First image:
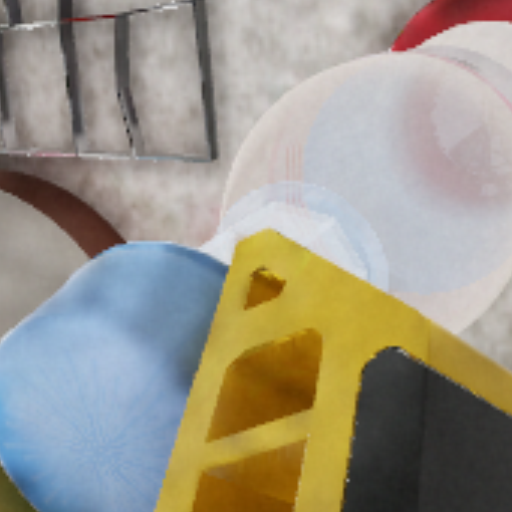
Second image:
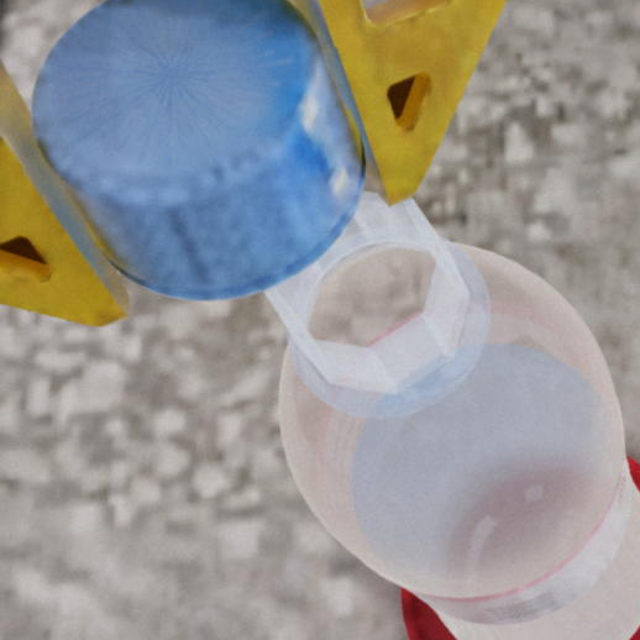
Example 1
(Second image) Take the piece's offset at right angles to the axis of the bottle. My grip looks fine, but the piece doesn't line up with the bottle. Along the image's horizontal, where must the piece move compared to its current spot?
To the right of it.

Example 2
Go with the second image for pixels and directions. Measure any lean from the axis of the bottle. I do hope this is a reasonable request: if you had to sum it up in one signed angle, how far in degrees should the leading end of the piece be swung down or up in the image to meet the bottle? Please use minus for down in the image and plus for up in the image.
+9°

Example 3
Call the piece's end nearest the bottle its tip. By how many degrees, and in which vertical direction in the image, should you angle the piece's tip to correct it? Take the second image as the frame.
9° up

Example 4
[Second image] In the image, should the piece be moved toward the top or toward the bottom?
Top

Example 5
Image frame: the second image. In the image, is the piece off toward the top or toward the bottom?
Bottom

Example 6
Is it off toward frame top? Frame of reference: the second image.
No
